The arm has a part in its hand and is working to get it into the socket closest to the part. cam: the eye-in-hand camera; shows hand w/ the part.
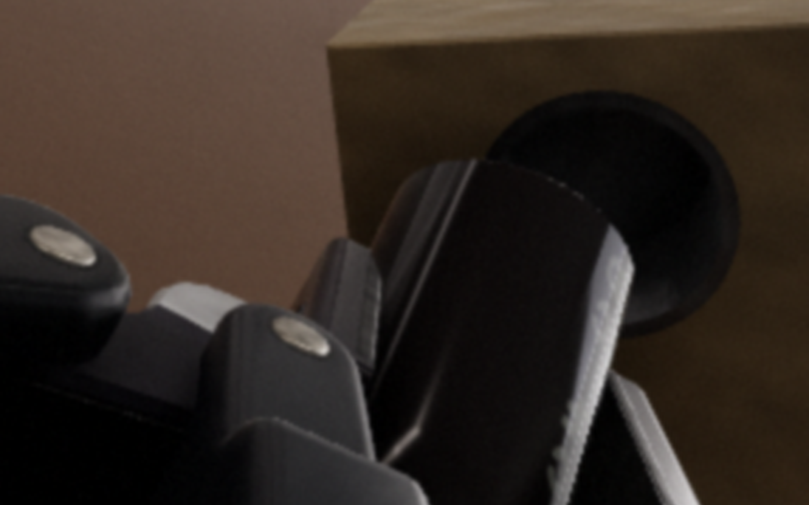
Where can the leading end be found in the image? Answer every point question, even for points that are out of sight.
(511, 241)
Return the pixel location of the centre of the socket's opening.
(603, 218)
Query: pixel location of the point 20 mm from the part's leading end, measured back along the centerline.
(458, 383)
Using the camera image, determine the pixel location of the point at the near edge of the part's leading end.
(515, 159)
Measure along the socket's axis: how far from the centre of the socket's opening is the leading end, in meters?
0.015 m
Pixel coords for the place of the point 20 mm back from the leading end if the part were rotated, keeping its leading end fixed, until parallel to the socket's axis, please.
(489, 322)
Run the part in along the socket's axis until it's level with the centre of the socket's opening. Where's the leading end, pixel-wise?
(524, 194)
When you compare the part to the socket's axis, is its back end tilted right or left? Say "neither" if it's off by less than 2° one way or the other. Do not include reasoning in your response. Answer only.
left
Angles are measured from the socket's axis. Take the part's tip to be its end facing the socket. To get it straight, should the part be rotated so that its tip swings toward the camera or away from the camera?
Away from the camera
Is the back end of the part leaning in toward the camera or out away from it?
away
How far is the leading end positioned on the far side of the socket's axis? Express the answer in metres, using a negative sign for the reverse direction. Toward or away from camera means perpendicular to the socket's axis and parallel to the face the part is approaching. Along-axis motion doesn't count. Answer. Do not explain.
-0.001
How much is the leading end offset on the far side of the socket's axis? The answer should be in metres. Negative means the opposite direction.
-0.001
